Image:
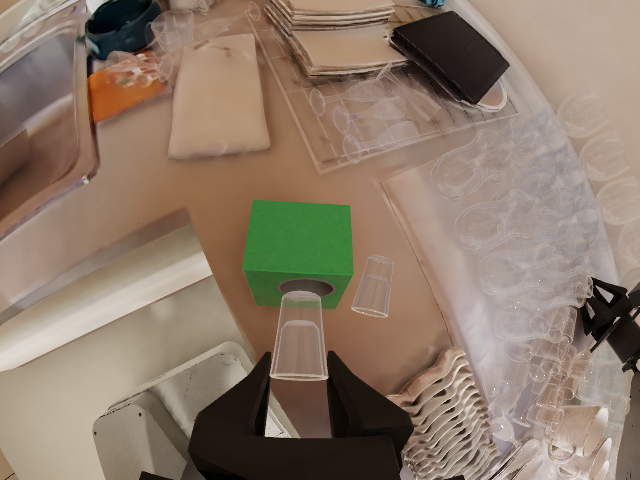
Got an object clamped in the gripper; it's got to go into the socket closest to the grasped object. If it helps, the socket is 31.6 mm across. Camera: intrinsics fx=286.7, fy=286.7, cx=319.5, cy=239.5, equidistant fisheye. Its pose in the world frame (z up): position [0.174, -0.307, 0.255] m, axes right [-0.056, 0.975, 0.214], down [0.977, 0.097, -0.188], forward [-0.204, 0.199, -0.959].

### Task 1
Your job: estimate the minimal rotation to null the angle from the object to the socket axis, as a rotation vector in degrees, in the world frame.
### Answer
[0, 3, 1]
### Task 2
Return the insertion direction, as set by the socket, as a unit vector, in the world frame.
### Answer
[-0.95, 0.02, -0.31]
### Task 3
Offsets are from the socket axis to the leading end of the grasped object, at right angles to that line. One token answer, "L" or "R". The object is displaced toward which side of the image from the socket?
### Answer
L
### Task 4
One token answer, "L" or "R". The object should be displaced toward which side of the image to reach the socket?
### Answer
R
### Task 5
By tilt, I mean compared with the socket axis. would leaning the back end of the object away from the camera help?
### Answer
yes
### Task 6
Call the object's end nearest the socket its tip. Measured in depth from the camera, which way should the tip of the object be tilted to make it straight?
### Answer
Toward the camera
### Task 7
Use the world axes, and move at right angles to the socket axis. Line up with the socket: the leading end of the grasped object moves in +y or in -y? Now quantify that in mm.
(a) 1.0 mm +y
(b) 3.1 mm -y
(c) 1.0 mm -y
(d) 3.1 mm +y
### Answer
a
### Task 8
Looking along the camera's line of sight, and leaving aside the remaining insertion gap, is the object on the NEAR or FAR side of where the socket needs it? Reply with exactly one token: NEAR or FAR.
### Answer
FAR
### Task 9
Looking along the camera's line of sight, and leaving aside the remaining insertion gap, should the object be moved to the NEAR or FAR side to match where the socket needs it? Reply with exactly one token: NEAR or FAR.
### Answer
NEAR
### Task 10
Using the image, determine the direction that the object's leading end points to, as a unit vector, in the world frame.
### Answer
[-0.93, 0.03, -0.36]
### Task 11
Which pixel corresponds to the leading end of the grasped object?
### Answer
(301, 297)
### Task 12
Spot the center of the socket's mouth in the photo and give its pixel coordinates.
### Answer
(306, 289)
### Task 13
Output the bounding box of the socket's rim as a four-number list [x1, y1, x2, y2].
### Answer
[280, 279, 332, 297]
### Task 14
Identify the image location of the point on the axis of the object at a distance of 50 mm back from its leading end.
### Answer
(299, 376)
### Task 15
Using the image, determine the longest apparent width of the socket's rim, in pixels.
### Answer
53 px
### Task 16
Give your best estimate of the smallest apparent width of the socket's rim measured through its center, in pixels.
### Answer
18 px
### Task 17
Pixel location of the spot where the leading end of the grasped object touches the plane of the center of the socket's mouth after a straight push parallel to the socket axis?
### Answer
(301, 295)
